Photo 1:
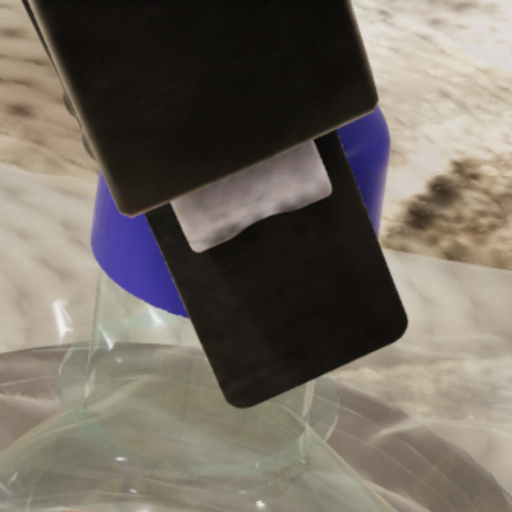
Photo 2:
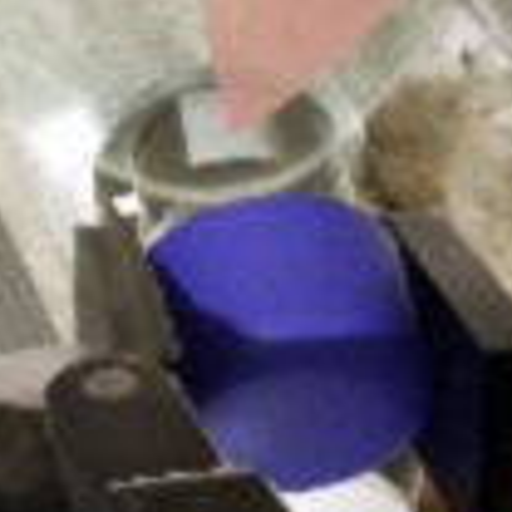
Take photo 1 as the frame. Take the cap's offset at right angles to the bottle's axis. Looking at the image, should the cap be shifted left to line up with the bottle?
Yes

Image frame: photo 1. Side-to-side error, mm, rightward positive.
2 mm

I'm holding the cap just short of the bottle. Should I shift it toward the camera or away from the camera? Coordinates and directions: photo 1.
I should shift it toward the camera.
